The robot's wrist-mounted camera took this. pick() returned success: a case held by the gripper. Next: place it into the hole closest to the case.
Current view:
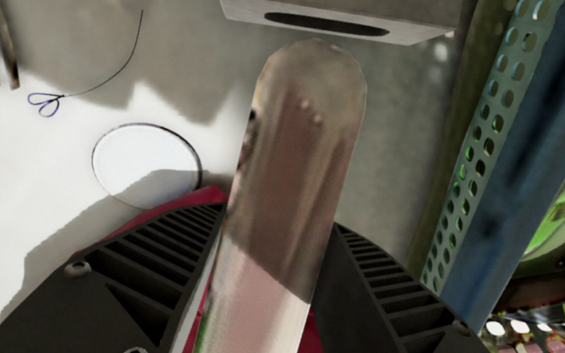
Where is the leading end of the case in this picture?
(326, 42)
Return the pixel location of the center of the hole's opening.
(327, 25)
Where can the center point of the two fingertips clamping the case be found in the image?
(270, 245)
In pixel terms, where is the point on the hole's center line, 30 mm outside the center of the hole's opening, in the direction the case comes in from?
(316, 127)
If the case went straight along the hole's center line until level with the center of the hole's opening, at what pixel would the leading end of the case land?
(328, 25)
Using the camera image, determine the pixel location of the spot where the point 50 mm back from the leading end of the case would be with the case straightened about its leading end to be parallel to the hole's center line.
(308, 205)
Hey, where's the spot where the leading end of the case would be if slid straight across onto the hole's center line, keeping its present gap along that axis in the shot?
(326, 41)
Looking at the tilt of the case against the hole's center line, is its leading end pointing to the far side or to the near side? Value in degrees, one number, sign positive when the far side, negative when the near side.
+1
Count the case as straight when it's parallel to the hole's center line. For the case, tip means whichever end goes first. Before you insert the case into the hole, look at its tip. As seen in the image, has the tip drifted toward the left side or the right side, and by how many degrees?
The right side, 9 degrees
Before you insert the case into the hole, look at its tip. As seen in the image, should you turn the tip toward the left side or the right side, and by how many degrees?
The left side, 9 degrees
